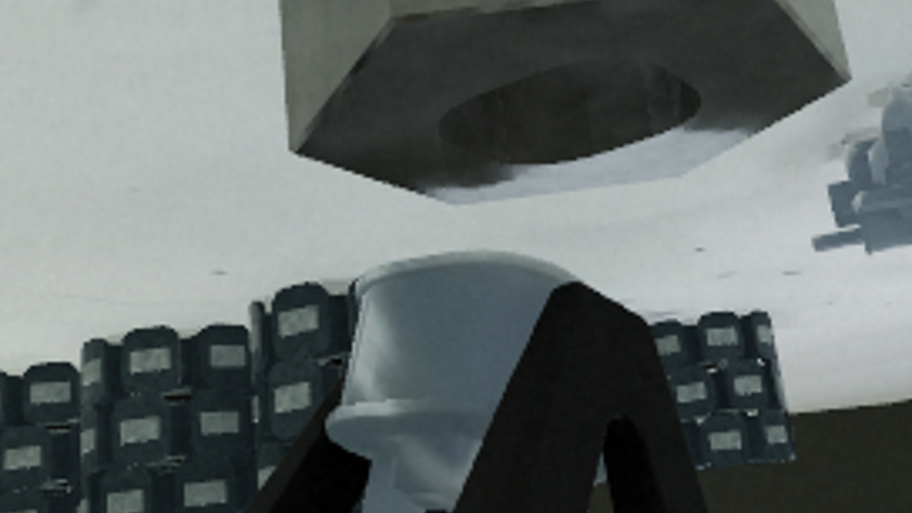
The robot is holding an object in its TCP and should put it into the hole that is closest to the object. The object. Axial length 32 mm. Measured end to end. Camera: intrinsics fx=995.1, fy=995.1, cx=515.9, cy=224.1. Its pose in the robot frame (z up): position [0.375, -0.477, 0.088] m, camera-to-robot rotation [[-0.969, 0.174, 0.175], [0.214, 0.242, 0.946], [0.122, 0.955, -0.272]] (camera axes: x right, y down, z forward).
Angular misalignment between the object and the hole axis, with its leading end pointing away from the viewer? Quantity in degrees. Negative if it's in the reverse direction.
13

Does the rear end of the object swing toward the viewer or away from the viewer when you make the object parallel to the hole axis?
away

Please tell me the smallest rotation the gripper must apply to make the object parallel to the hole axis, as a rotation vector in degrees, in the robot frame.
[-15, -11, 0]

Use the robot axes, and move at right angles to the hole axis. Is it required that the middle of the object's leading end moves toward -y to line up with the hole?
no

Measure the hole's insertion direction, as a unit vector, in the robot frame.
[0.00, 0.00, -1.00]

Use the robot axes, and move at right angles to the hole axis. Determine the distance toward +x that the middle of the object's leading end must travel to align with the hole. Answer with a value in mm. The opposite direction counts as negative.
-13.4

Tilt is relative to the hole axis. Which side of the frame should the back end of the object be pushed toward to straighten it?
Right

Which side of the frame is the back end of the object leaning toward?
Left
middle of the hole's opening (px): x=570, y=118
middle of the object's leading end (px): x=490, y=307
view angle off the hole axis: 69 degrees
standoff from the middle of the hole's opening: 24.8 mm
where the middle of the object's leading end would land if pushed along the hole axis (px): x=469, y=128
